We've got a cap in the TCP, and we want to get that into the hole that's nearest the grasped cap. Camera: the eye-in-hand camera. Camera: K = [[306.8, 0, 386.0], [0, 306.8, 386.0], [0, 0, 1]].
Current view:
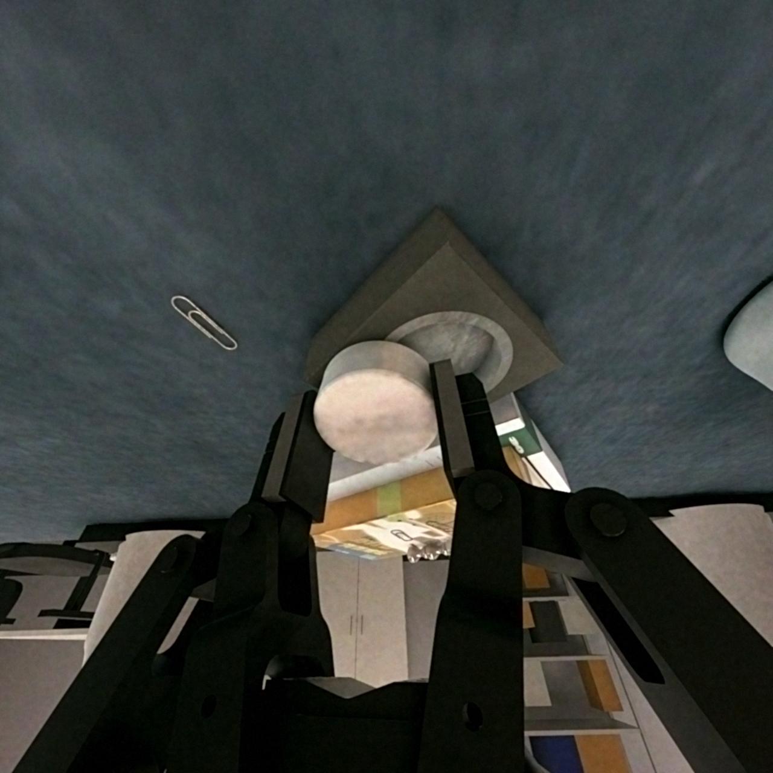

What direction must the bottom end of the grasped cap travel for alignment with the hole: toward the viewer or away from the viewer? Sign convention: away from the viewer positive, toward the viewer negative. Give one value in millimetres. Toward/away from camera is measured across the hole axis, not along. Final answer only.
-2.2

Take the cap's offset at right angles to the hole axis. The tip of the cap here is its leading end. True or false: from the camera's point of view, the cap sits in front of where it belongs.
False

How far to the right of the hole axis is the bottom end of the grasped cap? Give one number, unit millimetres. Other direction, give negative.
-22.4

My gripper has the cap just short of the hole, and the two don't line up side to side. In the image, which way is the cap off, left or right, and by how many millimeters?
Left, 22.4 mm

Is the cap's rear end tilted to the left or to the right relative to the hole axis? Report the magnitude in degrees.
Left, 3°

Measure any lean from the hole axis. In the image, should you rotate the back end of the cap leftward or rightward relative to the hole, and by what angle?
Rightward, 3°

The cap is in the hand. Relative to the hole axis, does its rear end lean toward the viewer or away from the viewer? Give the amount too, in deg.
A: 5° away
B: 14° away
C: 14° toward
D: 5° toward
C

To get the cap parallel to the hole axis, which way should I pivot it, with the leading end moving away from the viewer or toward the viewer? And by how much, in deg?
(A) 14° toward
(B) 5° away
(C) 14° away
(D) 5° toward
A

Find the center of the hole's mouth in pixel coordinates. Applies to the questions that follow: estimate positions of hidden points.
(441, 368)

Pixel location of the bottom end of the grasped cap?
(380, 391)

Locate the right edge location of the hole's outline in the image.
(500, 362)

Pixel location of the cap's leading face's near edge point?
(371, 340)

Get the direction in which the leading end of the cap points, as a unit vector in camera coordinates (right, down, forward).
[0.05, -0.60, 0.80]

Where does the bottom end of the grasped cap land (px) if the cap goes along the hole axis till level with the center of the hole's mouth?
(379, 378)

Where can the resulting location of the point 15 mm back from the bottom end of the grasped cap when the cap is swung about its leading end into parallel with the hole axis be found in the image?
(380, 426)
